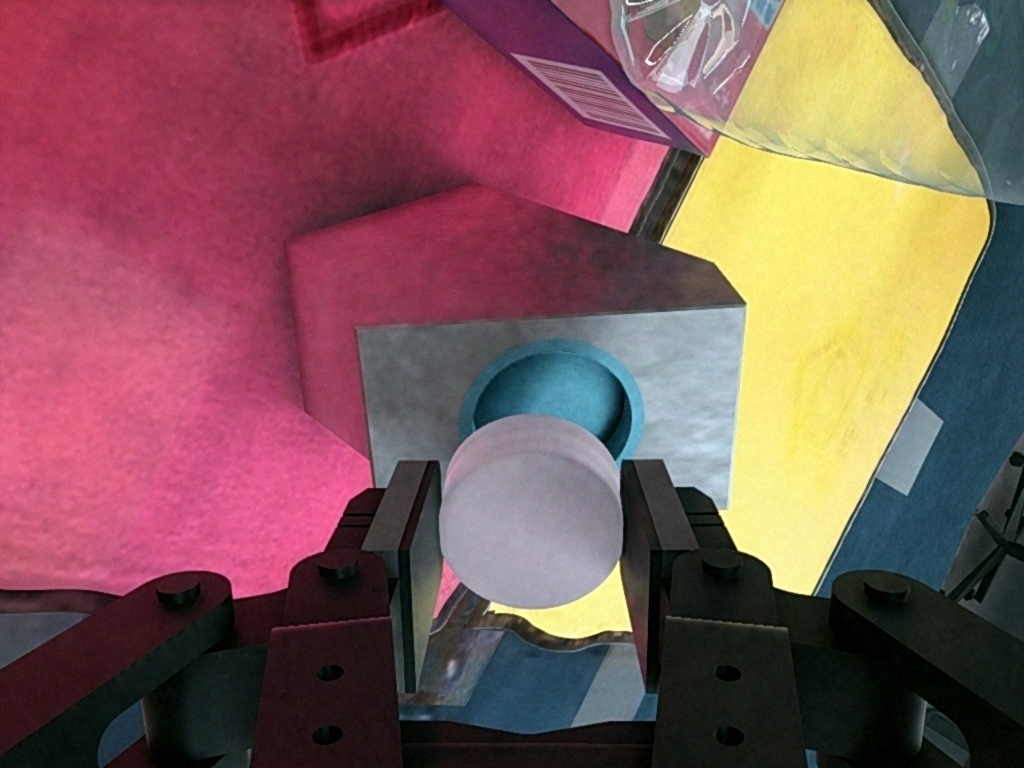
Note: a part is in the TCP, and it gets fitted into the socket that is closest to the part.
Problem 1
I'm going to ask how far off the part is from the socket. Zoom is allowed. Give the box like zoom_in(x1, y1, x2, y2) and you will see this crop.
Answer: zoom_in(400, 280, 750, 630)
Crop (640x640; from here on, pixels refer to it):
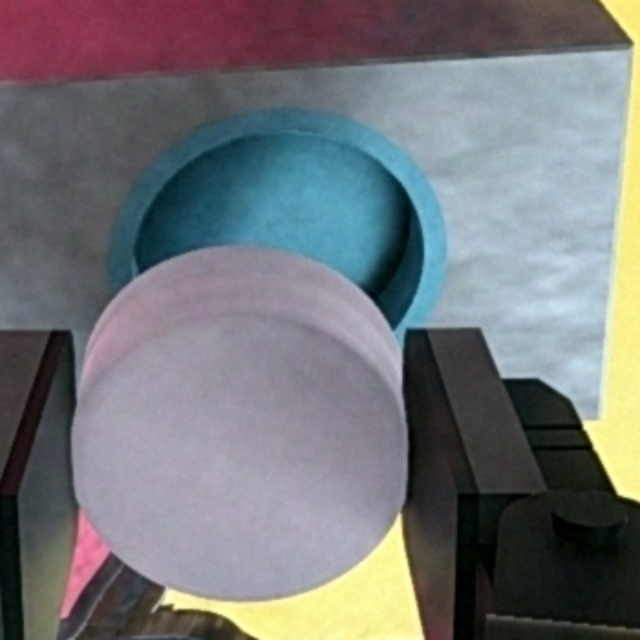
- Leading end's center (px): (243, 385)
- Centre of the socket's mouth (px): (279, 263)
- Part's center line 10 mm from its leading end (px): (240, 443)
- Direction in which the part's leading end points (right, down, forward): [0.05, -0.45, 0.89]
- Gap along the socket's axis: 26.6 mm
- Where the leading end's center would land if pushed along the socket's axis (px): (223, 258)
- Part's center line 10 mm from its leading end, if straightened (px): (252, 443)

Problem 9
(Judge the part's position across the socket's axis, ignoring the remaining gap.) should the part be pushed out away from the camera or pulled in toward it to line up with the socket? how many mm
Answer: pushed out away from the camera, 2.0 mm

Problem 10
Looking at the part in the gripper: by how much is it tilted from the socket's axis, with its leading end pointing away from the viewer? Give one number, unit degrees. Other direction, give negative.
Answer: +1.4

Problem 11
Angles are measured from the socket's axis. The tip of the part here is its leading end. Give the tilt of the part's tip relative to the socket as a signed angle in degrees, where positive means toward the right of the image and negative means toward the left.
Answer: +6.5°

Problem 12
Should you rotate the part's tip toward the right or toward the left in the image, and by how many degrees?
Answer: Toward the left, 6.5°
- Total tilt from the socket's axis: 6.6°
